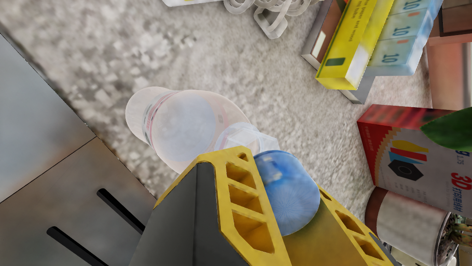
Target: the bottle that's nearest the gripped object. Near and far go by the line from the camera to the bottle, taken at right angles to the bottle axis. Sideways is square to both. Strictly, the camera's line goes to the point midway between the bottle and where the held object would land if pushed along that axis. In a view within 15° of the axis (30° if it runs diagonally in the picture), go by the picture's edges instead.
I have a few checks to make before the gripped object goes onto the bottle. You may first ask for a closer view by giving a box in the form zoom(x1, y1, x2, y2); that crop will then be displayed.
zoom(220, 126, 360, 266)
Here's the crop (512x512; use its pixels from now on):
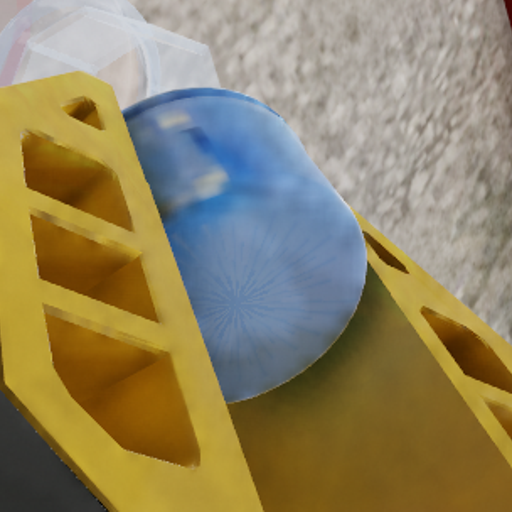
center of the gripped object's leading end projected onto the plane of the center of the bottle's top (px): (141, 179)
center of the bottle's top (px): (151, 127)
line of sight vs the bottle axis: 42°
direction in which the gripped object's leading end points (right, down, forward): [-0.19, -0.41, 0.89]

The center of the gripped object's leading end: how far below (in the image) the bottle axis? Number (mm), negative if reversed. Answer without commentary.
6.7

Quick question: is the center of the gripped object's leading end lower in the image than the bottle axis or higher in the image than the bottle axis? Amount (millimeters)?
6.7 mm lower
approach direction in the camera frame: [-0.54, -0.18, 0.82]

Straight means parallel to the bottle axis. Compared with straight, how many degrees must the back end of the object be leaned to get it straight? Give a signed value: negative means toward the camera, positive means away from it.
+12°

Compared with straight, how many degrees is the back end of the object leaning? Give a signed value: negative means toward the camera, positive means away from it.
-12°
